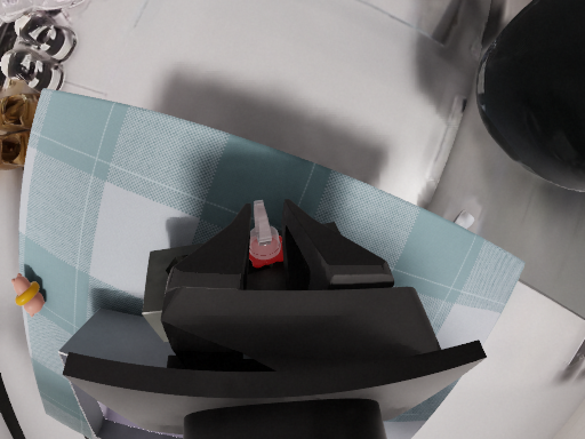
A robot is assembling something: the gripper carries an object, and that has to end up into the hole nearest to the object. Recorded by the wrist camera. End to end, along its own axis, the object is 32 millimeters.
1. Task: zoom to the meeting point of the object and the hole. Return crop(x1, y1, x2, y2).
crop(220, 190, 350, 320)
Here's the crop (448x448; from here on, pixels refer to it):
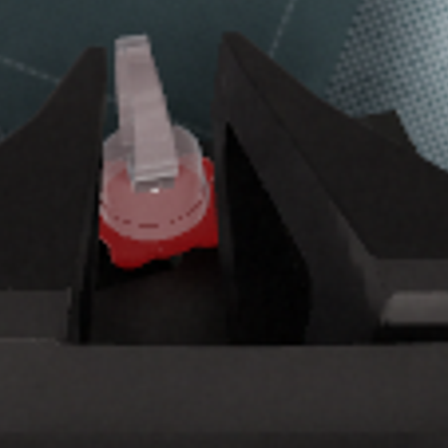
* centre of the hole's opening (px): (107,231)
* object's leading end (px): (156,214)
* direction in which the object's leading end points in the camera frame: [0.01, 0.75, 0.66]
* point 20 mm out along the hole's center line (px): (93,137)
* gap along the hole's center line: 1 mm
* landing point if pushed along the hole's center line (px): (157,217)
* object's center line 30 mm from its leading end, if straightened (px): (142,63)

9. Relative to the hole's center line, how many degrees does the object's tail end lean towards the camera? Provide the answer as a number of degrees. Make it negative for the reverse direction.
0

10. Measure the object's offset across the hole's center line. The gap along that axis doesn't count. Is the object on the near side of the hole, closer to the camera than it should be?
No

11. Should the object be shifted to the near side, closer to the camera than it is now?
Yes
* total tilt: 1°
